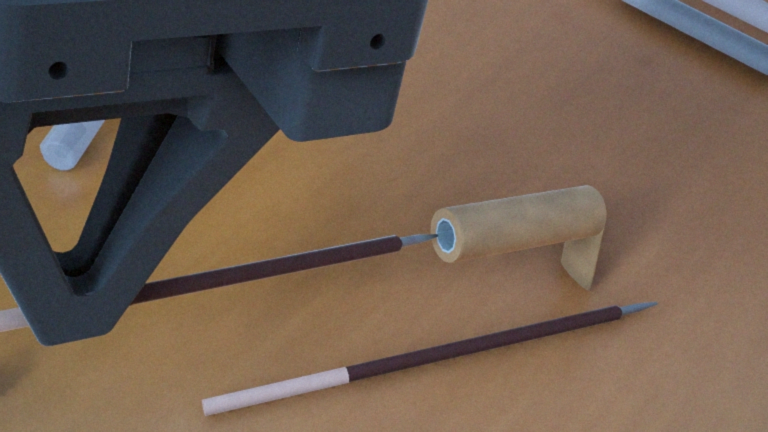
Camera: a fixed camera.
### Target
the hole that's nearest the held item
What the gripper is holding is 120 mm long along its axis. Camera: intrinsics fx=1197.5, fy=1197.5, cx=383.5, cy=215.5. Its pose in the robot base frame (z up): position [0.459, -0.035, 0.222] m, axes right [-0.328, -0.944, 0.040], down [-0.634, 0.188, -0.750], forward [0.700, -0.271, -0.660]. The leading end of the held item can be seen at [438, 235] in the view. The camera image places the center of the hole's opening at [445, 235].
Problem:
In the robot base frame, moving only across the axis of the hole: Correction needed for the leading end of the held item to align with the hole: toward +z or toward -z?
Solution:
+z

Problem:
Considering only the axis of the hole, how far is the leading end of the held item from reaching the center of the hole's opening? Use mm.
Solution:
0.6 mm

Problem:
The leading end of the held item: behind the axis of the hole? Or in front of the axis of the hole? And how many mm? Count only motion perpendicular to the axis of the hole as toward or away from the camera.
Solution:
behind, 2.1 mm

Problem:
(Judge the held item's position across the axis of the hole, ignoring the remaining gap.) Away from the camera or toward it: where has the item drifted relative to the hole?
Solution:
Away from it

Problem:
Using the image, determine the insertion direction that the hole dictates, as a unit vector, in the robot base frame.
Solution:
[0.17, -0.96, -0.20]

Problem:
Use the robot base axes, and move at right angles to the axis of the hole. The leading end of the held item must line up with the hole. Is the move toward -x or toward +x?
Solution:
-x

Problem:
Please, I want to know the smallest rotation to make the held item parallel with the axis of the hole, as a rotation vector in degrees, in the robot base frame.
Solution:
[1, 0, -1]

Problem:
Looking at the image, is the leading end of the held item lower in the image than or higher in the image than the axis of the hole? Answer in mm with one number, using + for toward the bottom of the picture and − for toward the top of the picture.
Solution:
-0.4

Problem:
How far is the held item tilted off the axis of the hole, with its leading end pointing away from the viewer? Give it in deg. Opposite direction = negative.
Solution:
0

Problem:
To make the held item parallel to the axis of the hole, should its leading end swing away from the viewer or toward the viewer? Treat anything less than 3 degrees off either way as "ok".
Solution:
ok

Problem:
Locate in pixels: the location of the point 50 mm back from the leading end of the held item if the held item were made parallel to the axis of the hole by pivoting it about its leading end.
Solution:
[247, 267]

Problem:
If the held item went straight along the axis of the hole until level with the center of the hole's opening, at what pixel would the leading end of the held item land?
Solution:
[440, 234]

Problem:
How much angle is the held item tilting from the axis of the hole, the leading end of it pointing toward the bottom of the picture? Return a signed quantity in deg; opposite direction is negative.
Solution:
-1

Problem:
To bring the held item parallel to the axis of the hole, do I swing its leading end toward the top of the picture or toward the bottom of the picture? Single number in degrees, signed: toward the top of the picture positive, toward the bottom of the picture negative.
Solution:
-1
